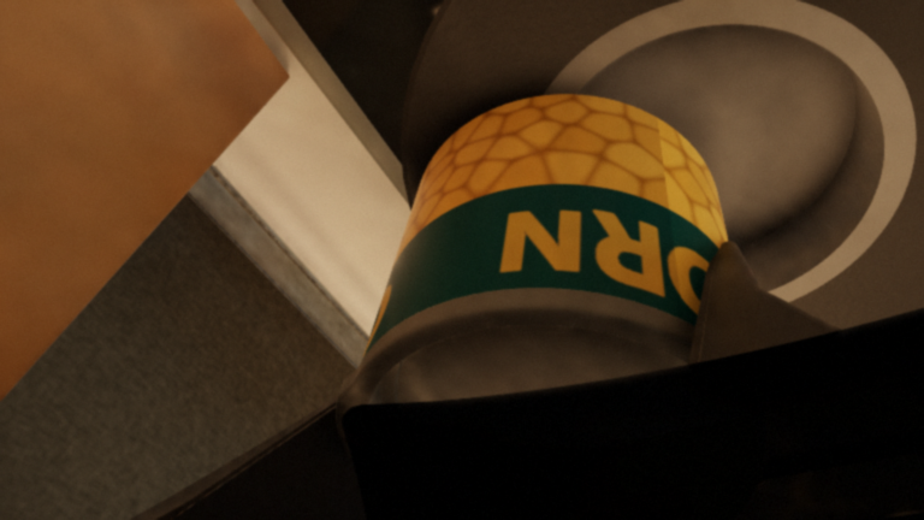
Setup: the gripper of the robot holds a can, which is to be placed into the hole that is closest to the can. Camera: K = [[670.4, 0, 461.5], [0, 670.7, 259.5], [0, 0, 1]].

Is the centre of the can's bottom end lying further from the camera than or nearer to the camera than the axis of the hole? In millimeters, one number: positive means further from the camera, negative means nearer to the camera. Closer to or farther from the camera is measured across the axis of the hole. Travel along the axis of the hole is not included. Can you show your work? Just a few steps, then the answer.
Leading end at x=562, y=229, hole at x=702, y=185
Gap along the axis ≈ 3.6 mm
Pushed straight in, it lands at x=562, y=220
Its miss has a component of 24.5 px further from the camera
Scale that way ≈ 3.92 px/mm
Offset = 24.5 / 3.92 = 6.2 mm
Answer: 6.2
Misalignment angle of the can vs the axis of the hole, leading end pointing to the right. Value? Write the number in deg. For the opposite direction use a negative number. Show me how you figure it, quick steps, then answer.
Leading end at x=562, y=229
30 mm back along its center line: x=557, y=330
If it were straight, that would be at x=554, y=324
The difference has a component of 1.7 px to the right
At about 5.45 px/mm, that's 1.7 / 5.45 = 0.3 mm
Its tail end leans asin(0.3 / 30) = 1° that way, so its leading end points to the left
Answer: -1
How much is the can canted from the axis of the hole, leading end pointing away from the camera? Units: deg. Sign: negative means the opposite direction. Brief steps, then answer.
Leading end at x=562, y=229
30 mm back along its center line: x=557, y=330
If it were straight, that would be at x=554, y=324
The difference has a component of 6.2 px further from the camera
At about 4.01 px/mm, that's 6.2 / 4.01 = 1.5 mm
Its tail end leans asin(1.5 / 30) = 3° that way, so its leading end points nearer to the camera
Answer: -3
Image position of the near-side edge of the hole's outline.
x=705, y=26
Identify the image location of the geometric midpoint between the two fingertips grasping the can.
x=558, y=317
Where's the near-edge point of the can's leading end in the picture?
x=543, y=94
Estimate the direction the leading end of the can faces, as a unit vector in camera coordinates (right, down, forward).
[0.14, -0.65, 0.74]
